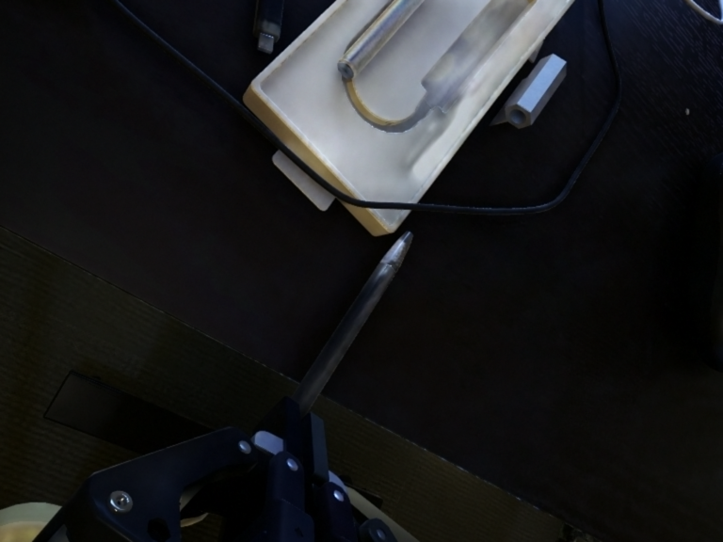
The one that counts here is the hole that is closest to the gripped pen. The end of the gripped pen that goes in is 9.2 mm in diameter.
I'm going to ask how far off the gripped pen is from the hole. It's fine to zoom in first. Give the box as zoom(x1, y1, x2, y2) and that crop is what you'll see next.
zoom(290, 50, 590, 350)
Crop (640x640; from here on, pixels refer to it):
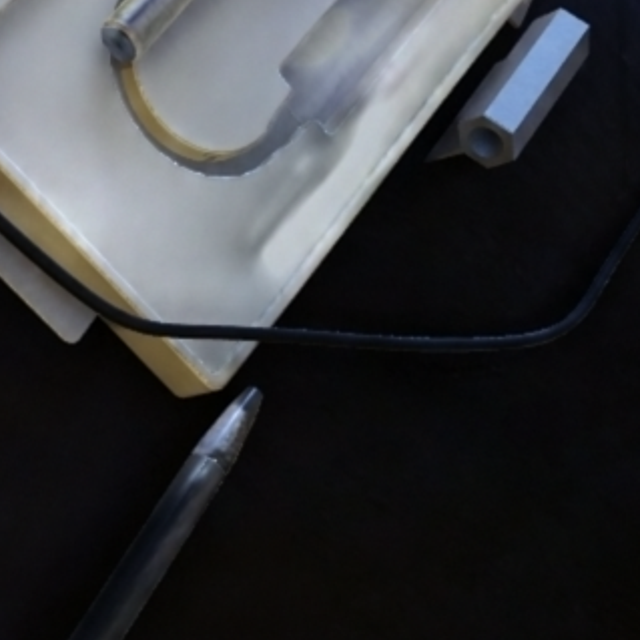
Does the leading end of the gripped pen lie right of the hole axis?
no
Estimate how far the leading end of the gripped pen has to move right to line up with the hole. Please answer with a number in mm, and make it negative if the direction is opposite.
9.4
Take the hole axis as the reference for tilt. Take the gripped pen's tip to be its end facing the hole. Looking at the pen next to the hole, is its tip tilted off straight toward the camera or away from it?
Its tip is tilted off away from the camera.
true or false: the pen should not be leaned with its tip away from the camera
true
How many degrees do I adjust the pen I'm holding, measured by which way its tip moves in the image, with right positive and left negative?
3°
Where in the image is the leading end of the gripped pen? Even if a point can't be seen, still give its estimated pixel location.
[255, 392]
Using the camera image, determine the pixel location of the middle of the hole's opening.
[485, 142]
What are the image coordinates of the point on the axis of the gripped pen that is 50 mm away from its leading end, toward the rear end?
[140, 569]
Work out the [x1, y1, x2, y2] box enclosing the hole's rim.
[467, 126, 503, 158]
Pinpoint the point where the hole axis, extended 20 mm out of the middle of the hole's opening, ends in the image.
[448, 194]
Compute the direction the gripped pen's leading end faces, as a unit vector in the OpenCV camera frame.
[0.52, -0.78, 0.35]
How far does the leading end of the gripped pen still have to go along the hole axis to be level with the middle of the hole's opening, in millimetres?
95.4 mm
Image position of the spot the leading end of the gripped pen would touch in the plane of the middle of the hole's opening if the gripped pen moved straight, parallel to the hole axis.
[454, 123]
